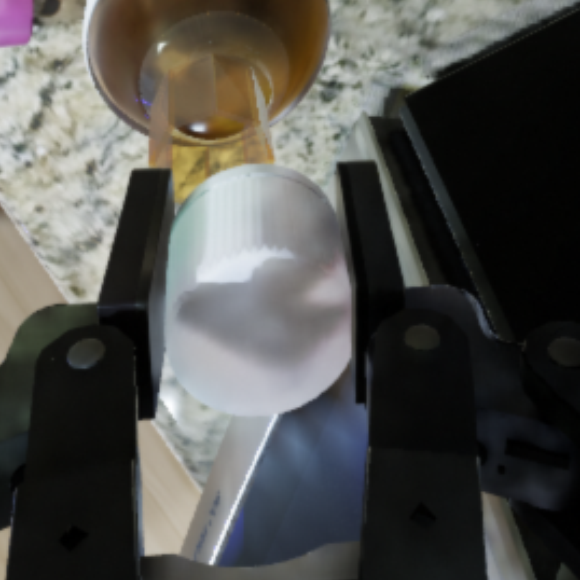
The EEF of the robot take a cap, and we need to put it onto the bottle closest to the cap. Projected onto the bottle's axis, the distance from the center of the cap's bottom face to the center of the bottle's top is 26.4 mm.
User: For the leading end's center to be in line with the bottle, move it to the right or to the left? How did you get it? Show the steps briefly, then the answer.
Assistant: Leading end at (254,240), bottle at (212,162)
Gap along the axis ≈ 26.4 mm
Pushed straight on, it lands at (243,150)
Its miss has a component of 31.7 px to the right
Scale that way ≈ 4.91 px/mm
Offset = 31.7 / 4.91 = 6.5 mm
Answer: Left
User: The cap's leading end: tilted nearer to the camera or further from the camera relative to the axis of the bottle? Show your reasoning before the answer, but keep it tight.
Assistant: If it were straight, the cap would be seen about 42° from end-on
It's seen about 35° from end-on
Its rear end leans 42 - 35 = 7° nearer to the camera, so its leading end points further from the camera
Answer: Further
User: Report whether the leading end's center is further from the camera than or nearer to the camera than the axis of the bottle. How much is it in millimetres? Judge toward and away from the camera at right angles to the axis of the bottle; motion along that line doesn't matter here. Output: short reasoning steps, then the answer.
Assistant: Leading end at (254,240), bottle at (212,162)
Gap along the axis ≈ 26.4 mm
Pushed straight on, it lands at (243,150)
Its miss has a component of 7.1 px nearer to the camera
Scale that way ≈ 4.03 px/mm
Offset = 7.1 / 4.03 = 1.8 mm
Answer: Nearer, 1.8 mm
